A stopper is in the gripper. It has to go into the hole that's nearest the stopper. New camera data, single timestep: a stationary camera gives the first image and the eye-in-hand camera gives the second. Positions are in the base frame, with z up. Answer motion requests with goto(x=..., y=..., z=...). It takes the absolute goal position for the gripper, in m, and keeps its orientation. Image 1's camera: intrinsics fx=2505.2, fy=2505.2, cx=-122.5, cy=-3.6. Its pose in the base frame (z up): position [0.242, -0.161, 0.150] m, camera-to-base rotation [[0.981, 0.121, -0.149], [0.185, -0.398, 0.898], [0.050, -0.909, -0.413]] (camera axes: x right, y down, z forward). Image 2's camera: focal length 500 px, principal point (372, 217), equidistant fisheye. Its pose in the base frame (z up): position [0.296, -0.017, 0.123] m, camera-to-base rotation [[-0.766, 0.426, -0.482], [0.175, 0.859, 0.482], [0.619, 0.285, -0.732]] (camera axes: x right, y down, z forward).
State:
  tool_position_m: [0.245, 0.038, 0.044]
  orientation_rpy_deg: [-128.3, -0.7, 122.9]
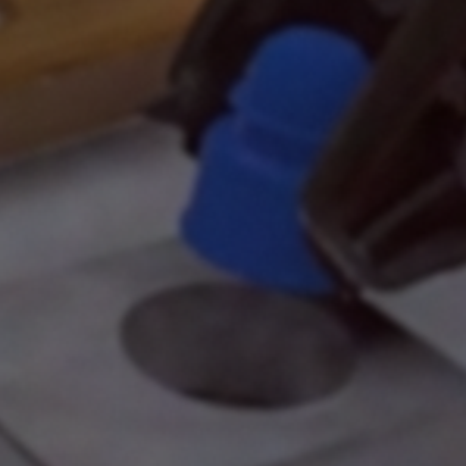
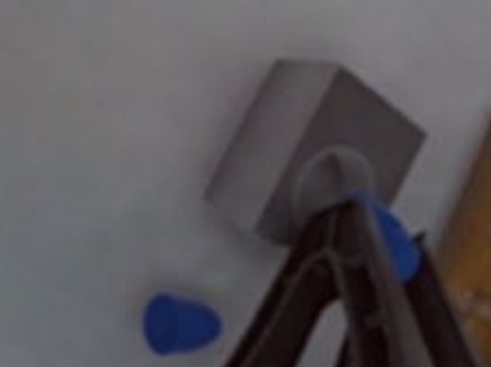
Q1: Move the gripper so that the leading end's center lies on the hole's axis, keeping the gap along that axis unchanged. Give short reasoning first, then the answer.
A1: Now at [0.245, 0.038, 0.044]
Move by [-0.002, -0.005, 0.000]
x: 0.245 - 0.002 = 0.243
y: 0.038 - 0.005 = 0.033
z: 0.044 + 0.000 = 0.044
=> goto(x=0.243, y=0.033, z=0.044)

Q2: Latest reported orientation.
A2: [-128.3, -0.7, 122.9]
